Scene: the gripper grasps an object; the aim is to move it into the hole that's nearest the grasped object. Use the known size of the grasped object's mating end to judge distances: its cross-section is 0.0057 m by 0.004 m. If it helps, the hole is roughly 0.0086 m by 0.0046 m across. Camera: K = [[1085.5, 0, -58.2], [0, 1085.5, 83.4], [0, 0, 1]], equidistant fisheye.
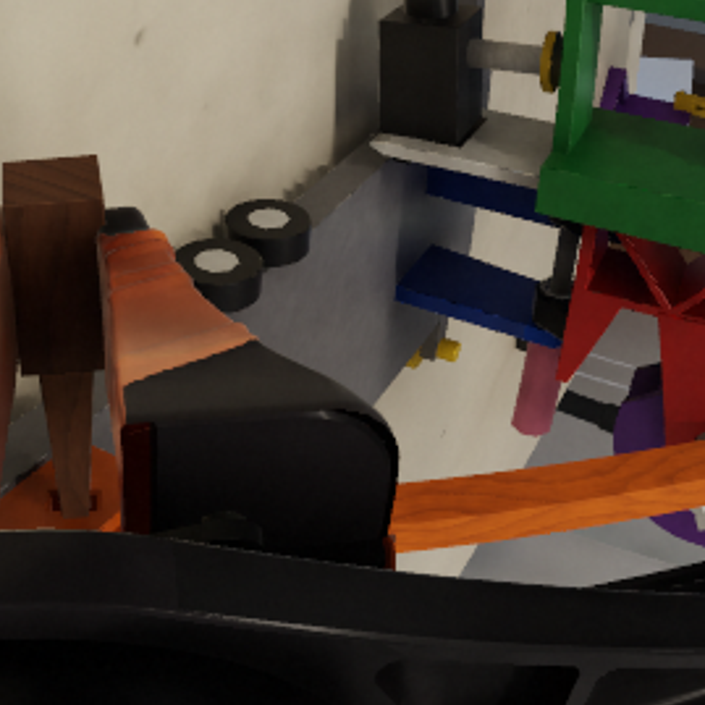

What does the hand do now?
Swing the object's rear end 7 degrees away from the camera, pivoting on its leading end. Twist it 3 degrees clockwise, as seen from its rear end. Shift the object 4.1 mm away from the camera. Then push it straight in.
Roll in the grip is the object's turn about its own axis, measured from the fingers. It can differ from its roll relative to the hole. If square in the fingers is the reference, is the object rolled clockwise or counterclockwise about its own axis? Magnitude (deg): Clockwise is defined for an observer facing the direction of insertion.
Hard to tell from this view: somewhere between 17 degrees clockwise and 13 degrees counterclockwise. I'd look again from closer, or from another side.
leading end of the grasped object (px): (75, 510)
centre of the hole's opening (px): (74, 500)
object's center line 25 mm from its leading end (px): (69, 415)
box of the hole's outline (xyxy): [49, 491, 98, 510]
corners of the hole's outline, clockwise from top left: (50, 492), (98, 491), (98, 508), (49, 510)
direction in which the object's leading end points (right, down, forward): [0.12, 0.88, 0.45]
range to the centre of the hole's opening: 20.5 cm
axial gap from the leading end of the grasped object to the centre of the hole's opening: 1.2 mm
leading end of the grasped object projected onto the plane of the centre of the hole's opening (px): (75, 515)
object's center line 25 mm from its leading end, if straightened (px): (69, 404)
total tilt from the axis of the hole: 7 degrees
